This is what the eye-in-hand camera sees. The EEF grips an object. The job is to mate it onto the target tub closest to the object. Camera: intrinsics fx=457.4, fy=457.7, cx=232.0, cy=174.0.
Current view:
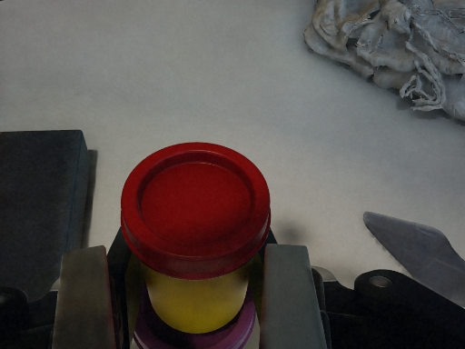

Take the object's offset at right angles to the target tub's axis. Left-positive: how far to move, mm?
2 mm

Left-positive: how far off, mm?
-2 mm

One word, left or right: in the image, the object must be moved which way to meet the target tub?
left

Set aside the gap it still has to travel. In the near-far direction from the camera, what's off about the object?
It's too far from the camera.

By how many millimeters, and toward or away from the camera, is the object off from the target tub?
3 mm away from the camera.

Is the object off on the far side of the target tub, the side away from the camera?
Yes
